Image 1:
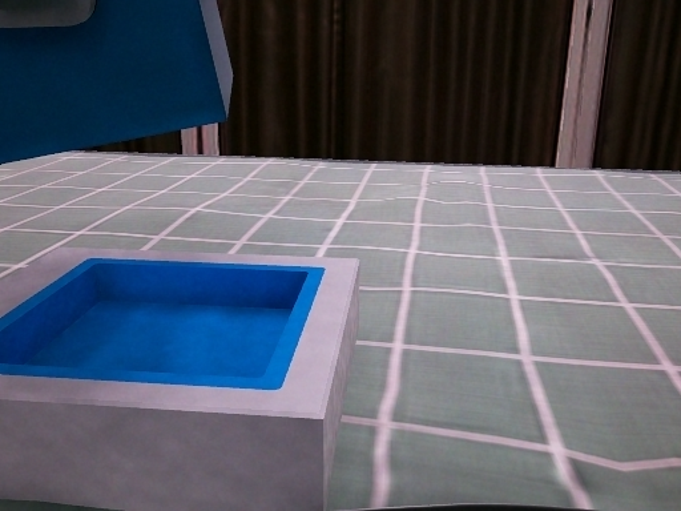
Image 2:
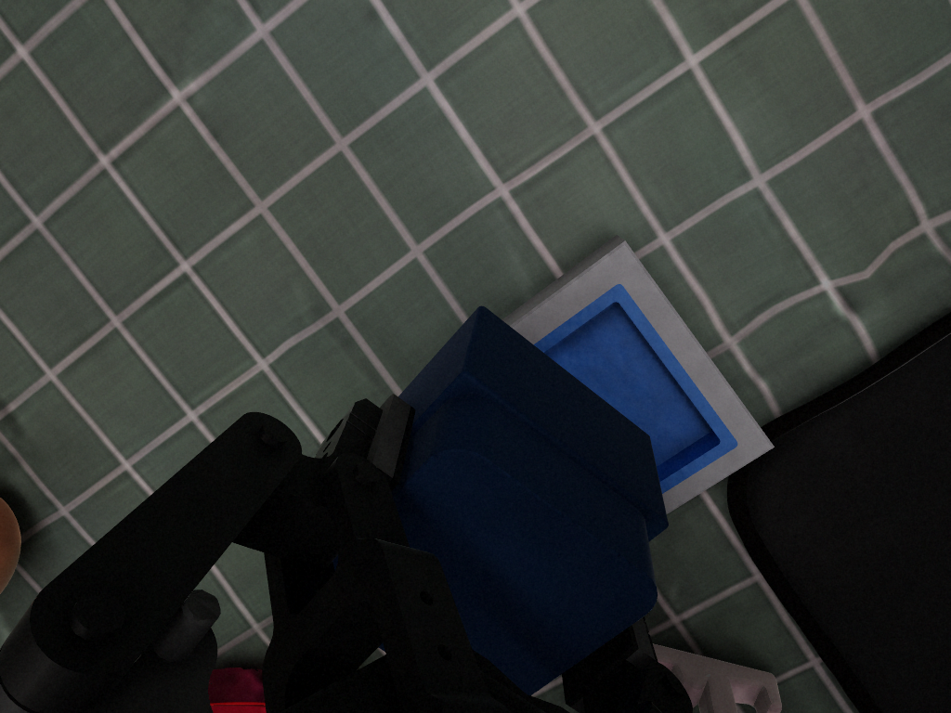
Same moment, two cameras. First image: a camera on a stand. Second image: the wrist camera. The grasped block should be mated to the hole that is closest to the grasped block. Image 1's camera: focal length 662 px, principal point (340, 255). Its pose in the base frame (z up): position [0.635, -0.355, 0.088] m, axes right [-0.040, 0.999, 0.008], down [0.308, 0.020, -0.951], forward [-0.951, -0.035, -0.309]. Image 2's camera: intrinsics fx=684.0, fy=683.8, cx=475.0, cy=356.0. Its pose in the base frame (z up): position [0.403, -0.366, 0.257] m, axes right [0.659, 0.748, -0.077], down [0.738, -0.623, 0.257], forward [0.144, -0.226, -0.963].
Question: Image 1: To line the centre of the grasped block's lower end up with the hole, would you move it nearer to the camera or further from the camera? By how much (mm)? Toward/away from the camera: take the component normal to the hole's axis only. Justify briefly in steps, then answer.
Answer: Image 1: leading end at (116, 116), hole at (162, 308)
Image 2: leading end at (497, 442), hole at (594, 424)
Let g be the gap along the axis, d the offset away from image 1's camera, and s the offset to the right in image 1
s ≈ -7.4 mm
In image 1 it looks 53.1 mm out along the axis: 0.93 g + 0.37 d + 0.01 s = 53.1
In image 2 it looks -1.3 mm out along the axis: 0.36 g - 0.66 d - 0.66 s = -1.3
Solving: g = 43.9 mm, d = 33.3 mm
Answer: 33.3 mm nearer
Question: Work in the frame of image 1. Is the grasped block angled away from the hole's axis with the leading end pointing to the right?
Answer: yes
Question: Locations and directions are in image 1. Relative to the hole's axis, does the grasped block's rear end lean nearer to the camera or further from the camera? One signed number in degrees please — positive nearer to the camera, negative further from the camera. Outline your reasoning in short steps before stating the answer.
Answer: If it were straight, the grasped block would be seen about 84° from end-on
It's seen about 80° from end-on
Its rear end leans 84 - 80 = 4° nearer to the camera, so its leading end points further from the camera
Answer: +4
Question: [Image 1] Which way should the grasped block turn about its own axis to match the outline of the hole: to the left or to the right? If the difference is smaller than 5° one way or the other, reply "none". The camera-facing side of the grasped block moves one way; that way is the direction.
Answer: left
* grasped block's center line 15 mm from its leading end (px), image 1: (98, 60)
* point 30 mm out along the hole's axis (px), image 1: (153, 190)
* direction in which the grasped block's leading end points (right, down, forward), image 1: [0.16, 0.89, 0.43]
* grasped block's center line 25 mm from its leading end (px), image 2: (490, 495)
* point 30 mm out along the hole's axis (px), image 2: (602, 457)
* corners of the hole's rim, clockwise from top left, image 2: (468, 406), (616, 300), (721, 442), (574, 536)
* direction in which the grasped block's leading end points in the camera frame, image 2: [0.11, -0.46, 0.88]
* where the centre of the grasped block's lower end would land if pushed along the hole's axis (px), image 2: (503, 396)
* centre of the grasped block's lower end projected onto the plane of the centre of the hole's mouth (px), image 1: (130, 269)
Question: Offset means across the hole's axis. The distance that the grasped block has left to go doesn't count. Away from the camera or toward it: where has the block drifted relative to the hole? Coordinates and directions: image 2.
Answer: Toward it
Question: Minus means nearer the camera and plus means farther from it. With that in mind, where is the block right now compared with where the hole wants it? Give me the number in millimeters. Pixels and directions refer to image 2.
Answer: -13.0 mm
